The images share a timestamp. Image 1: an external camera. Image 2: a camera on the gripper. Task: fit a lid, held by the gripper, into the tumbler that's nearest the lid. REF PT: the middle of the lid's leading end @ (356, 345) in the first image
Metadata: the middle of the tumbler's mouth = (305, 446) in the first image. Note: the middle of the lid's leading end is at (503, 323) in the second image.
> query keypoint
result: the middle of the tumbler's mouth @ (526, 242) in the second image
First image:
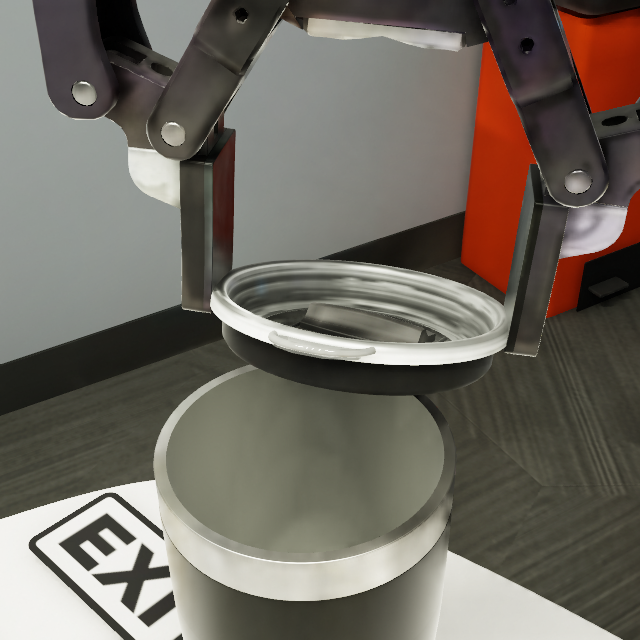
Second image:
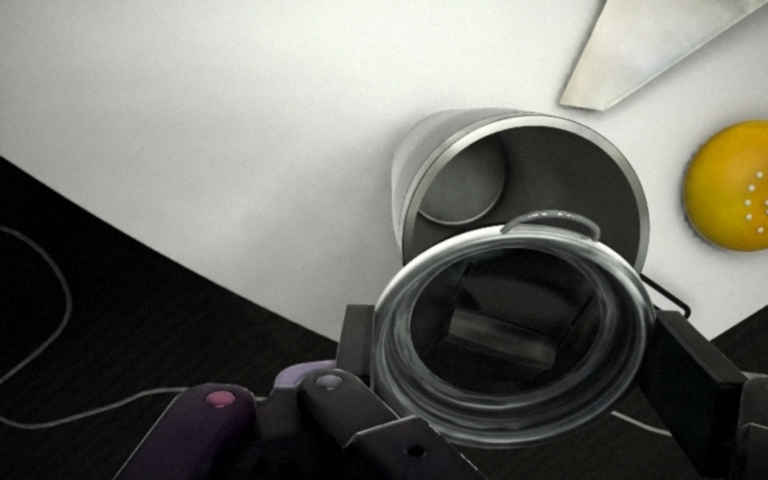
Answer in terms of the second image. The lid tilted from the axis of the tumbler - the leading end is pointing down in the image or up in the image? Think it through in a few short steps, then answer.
Leading end at (503, 323)
10 mm back along its center line: (509, 349)
If it were straight, that would be at (512, 338)
The difference has a component of 11.8 px down in the image
At about 3.75 px/mm, that's 11.8 / 3.75 = 3.1 mm
Its tail end leans asin(3.1 / 10) = 18° that way, so its leading end points up in the image
Final answer: Up
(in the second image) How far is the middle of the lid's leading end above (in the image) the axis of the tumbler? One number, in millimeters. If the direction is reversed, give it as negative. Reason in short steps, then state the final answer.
Leading end at (503, 323), tumbler at (526, 242)
Gap along the axis ≈ 17.9 mm
Pushed straight in, it lands at (489, 300)
Its miss has a component of 57.4 px down in the image
Scale that way ≈ 3.35 px/mm
Offset = 57.4 / 3.35 = 17.1 mm
Final answer: -17.1
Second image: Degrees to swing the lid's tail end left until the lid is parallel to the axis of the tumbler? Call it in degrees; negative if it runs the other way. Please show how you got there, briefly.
Leading end at (503, 323)
10 mm back along its center line: (509, 349)
If it were straight, that would be at (512, 338)
The difference has a component of 2.6 px left
At about 3.99 px/mm, that's 2.6 / 3.99 = 0.7 mm
Its tail end leans asin(0.7 / 10) = 4° that way, so its leading end points right
Final answer: -4
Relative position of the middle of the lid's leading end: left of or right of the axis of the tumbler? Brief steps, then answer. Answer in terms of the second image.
Leading end at (503, 323), tumbler at (526, 242)
Gap along the axis ≈ 17.9 mm
Pushed straight in, it lands at (489, 300)
Its miss has a component of 34.5 px left
Scale that way ≈ 3.46 px/mm
Offset = 34.5 / 3.46 = 10.0 mm
Final answer: Left
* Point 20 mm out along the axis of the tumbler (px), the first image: (303, 379)
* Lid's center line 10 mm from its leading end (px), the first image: (361, 305)
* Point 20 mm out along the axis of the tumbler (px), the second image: (547, 262)
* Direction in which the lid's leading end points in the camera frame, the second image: [0.02, -0.54, 0.84]
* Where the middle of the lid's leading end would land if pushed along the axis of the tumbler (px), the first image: (355, 403)
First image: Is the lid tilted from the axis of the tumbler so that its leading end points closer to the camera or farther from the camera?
Closer
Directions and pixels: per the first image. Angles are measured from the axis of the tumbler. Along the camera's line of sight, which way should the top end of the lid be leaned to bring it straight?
Toward the camera
